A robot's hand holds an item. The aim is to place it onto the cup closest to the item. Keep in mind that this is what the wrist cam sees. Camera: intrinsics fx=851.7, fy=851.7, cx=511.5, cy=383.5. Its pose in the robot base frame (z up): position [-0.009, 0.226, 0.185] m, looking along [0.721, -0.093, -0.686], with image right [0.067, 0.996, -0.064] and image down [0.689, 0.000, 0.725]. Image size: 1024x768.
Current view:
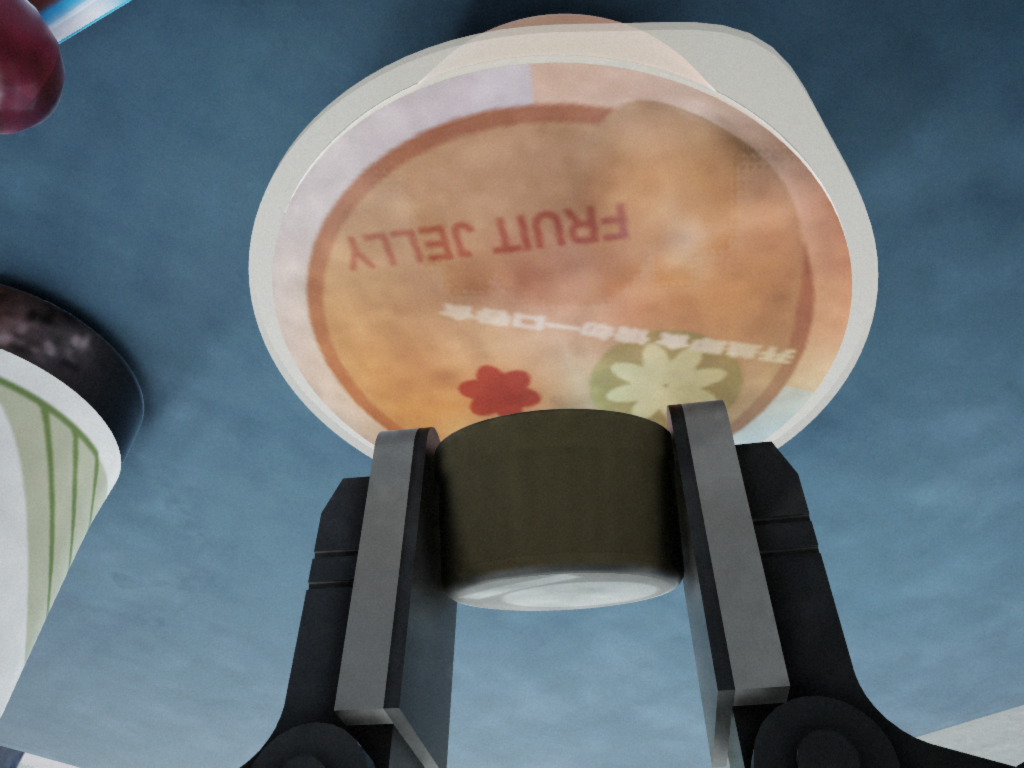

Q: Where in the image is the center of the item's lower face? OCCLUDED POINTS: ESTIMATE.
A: [553, 451]

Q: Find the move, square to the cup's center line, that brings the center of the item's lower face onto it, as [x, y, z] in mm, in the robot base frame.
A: [0.3, 0.1, 0.0]

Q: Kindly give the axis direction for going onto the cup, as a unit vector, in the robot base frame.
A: [0.00, 0.00, -1.00]

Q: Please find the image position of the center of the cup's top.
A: [559, 324]

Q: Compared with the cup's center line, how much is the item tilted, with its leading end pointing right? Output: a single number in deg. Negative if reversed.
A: -5

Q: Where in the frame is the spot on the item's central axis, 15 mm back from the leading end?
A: [561, 568]

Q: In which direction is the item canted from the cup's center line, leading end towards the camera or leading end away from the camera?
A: Towards

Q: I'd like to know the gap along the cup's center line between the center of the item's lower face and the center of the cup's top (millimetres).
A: 24.6 mm

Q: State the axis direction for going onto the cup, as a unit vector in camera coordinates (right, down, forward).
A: [0.06, -0.72, 0.69]

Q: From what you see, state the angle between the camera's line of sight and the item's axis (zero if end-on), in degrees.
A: 71 deg

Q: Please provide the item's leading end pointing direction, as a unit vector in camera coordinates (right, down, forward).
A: [-0.04, -0.92, 0.40]

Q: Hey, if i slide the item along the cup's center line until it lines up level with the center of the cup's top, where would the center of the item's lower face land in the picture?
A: [558, 323]
